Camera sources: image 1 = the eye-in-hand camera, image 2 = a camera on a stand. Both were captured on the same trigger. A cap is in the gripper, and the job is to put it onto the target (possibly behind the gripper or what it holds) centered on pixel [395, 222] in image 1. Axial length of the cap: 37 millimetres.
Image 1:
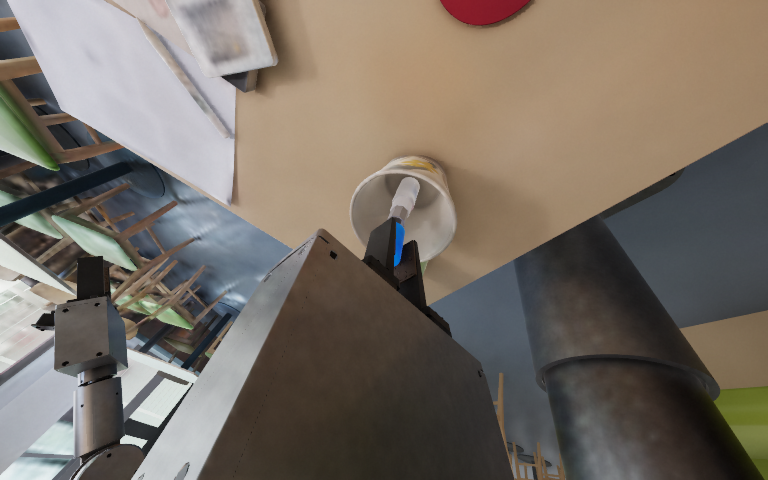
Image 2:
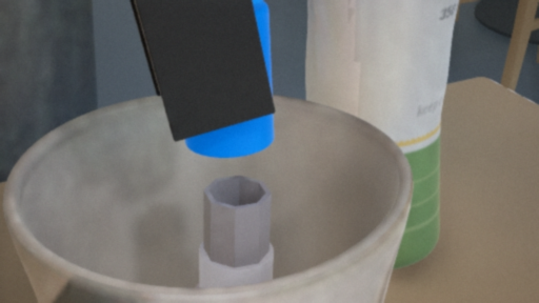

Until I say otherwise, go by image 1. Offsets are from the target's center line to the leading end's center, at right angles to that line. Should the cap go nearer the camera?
No
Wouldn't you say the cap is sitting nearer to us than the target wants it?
Yes
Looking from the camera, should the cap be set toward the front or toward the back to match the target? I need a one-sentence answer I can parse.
It should be set toward the back.
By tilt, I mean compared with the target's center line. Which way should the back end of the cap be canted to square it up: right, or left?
It should be canted left.
